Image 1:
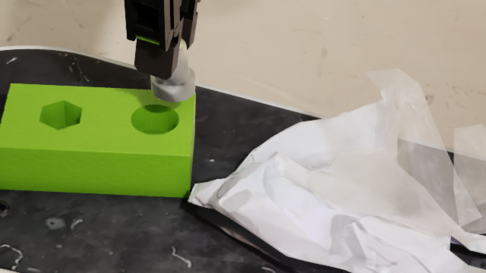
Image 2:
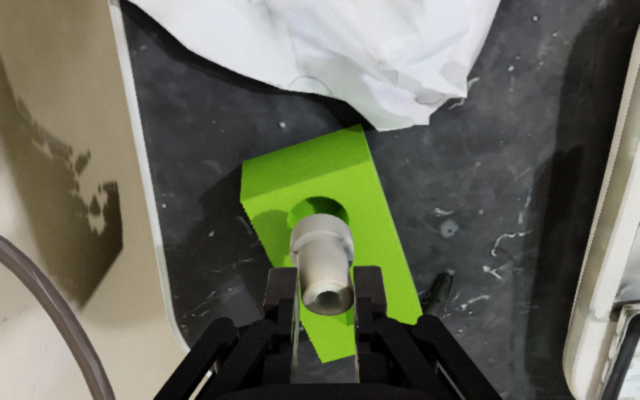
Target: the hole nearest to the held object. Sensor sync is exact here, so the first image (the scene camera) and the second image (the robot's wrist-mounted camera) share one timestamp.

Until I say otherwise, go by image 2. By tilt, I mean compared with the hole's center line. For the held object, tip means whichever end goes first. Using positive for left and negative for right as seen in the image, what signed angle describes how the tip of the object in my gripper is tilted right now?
-4.4°
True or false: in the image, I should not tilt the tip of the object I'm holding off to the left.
False
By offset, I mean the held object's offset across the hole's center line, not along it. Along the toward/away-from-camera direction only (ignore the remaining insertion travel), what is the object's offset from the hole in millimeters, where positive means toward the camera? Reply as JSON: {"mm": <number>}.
{"mm": 9.3}
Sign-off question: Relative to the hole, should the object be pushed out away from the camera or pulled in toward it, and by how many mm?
Out away from the camera, 9.3 mm
